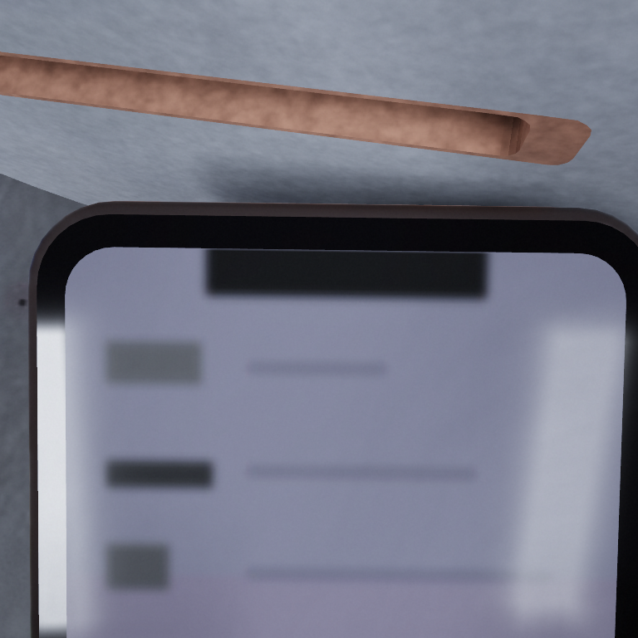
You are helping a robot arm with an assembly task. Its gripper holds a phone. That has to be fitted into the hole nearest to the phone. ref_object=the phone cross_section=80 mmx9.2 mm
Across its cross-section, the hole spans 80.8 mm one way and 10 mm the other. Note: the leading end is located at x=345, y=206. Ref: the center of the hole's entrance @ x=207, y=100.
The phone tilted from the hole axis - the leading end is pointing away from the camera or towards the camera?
towards
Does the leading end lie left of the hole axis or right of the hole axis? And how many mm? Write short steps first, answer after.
Leading end at x=345, y=206, hole at x=207, y=100
Gap along the axis ≈ 10.1 mm
Pushed straight in, it lands at x=359, y=134
Its miss has a component of 155.4 px right
Scale that way ≈ 7.67 px/mm
Offset = 155.4 / 7.67 = 20.3 mm
=> 20.3 mm right
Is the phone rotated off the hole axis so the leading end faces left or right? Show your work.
Leading end at x=345, y=206
50 mm back along its center line: x=340, y=583
If it were straight, that would be at x=271, y=608
The difference has a component of 76.4 px right
At about 7.85 px/mm, that's 76.4 / 7.85 = 9.7 mm
Its back end leans asin(9.7 / 50) = 11° that way, so its leading end points left
=> left
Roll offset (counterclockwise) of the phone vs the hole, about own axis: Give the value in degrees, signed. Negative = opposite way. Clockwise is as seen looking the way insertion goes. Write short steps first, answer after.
Across its leading end, its midline runs from x=80, y=203 to x=609, y=210
Matched to the hole, that would run from x=94, y=207 to x=624, y=205
So it's rolled about 7° clockwise
=> -7
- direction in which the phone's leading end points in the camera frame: [0.01, -1.00, -0.04]
